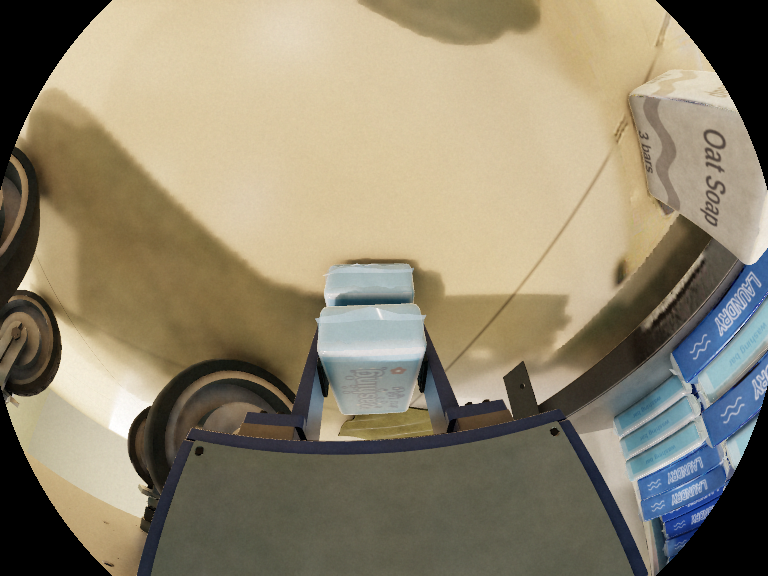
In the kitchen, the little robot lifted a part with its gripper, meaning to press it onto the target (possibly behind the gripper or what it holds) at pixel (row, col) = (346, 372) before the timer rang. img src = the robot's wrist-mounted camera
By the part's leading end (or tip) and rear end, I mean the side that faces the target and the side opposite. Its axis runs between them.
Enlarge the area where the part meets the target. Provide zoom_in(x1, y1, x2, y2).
zoom_in(280, 280, 450, 450)
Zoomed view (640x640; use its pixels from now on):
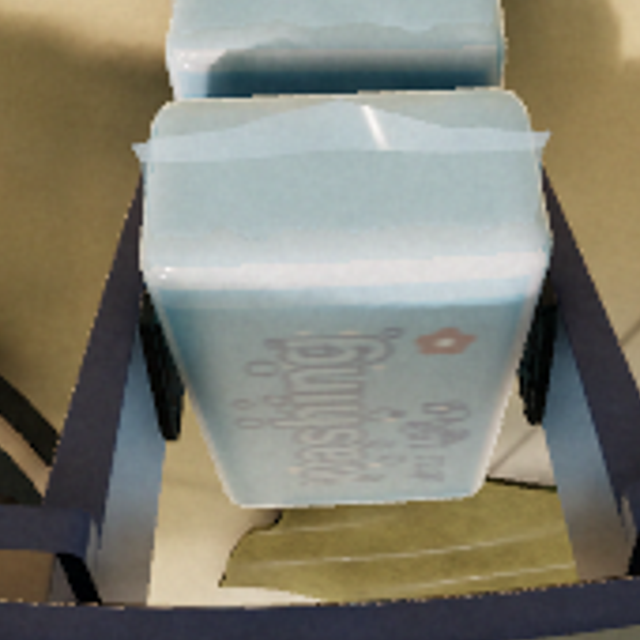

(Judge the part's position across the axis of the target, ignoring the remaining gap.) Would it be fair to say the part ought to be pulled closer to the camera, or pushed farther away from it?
pushed

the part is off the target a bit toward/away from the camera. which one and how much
toward, 3.1 mm

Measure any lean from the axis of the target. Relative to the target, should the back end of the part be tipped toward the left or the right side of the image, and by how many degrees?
Toward the left side, 4 degrees

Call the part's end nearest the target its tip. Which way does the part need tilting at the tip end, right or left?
Right

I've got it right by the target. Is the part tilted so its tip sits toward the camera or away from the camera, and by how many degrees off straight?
Tip toward the camera, 4°

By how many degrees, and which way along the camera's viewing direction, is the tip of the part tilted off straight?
4° toward the camera
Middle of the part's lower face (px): (344,266)
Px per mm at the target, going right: 5.7
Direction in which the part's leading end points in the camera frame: [-0.07, -0.72, 0.69]
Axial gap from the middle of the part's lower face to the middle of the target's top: 5.8 mm
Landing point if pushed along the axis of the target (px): (345,239)
